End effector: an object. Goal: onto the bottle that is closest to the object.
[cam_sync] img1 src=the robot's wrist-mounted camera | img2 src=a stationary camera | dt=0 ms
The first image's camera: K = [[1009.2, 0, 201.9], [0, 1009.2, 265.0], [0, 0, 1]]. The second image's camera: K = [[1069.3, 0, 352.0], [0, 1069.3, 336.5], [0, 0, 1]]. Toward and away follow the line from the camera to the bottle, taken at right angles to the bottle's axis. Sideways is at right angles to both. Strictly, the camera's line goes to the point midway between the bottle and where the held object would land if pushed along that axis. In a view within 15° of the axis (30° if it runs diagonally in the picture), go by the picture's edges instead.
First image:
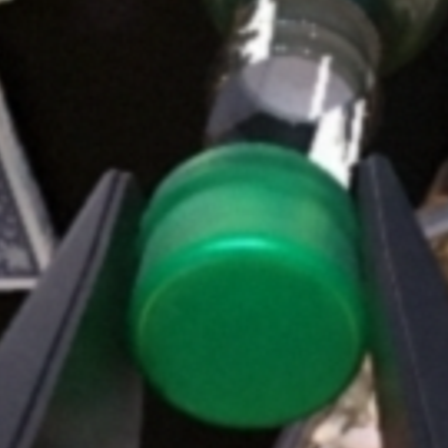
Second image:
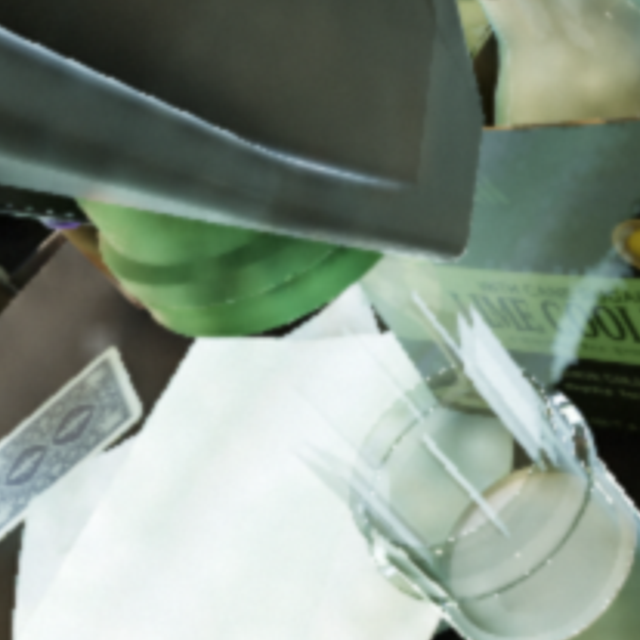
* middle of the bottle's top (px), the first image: [275, 172]
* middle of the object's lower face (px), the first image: [251, 239]
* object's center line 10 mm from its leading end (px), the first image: [249, 289]
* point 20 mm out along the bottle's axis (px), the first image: [251, 266]
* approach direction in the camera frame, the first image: [0.19, -0.62, 0.76]
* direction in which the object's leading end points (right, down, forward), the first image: [0.07, -0.56, 0.83]
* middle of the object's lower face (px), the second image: [279, 227]
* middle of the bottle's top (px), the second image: [379, 377]
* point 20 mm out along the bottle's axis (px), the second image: [251, 230]
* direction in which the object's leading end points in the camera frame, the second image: [0.40, 0.67, 0.63]
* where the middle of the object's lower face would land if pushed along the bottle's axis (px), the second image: [389, 356]
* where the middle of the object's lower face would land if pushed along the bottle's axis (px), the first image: [273, 157]
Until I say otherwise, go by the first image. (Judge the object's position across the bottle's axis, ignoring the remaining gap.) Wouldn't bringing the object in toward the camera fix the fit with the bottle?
No
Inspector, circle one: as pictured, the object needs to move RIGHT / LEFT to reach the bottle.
Right
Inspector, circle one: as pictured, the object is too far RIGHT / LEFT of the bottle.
Left
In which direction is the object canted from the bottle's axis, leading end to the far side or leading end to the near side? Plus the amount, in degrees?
7 deg to the far side
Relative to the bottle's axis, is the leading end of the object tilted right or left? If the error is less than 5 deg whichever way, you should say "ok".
left
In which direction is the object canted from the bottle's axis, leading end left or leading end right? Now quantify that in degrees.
6 deg left
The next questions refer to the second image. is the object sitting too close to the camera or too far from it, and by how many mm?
too far from the camera, 1.3 mm
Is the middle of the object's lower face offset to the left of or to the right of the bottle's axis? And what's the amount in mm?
1.9 mm right
